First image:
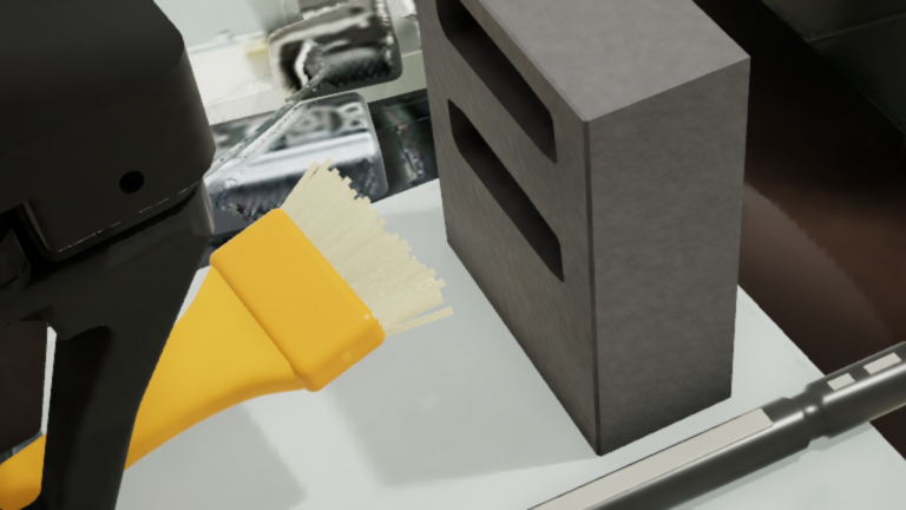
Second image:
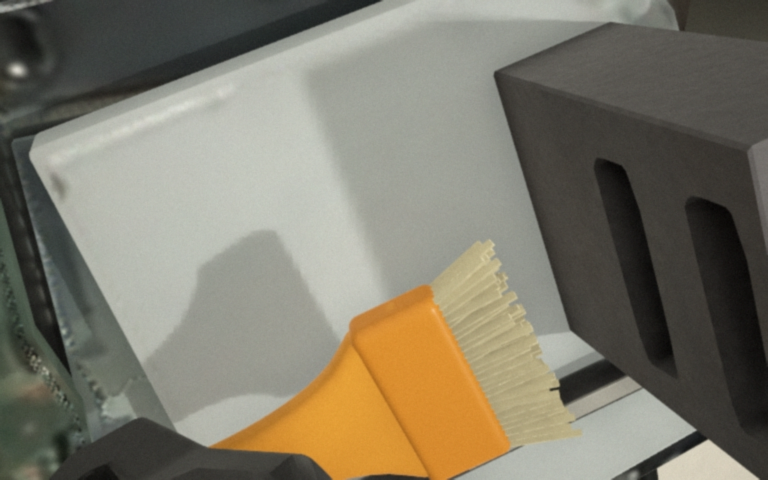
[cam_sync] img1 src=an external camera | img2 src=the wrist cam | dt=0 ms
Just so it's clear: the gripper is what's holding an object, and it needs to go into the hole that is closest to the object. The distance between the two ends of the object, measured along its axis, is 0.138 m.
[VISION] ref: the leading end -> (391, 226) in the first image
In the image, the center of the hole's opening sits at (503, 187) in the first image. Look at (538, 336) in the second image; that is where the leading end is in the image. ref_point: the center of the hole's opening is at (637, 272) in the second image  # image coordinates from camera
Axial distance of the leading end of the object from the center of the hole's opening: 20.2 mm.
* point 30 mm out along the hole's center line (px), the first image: (333, 255)
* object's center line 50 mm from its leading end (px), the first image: (127, 419)
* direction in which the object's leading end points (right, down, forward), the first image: [0.79, -0.59, 0.15]
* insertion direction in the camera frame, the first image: [0.90, -0.37, 0.25]
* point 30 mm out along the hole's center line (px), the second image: (474, 350)
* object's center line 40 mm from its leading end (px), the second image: (312, 440)
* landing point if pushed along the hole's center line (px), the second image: (648, 283)
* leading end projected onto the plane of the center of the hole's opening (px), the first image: (505, 180)
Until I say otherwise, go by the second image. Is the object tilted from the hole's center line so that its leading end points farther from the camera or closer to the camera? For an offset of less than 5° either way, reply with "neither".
closer
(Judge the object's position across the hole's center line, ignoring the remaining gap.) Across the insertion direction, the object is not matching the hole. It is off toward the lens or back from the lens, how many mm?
Toward the lens, 1.6 mm.
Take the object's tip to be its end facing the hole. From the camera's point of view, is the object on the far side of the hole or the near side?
The near side
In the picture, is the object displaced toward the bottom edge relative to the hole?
Yes
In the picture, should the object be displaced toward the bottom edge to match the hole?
No
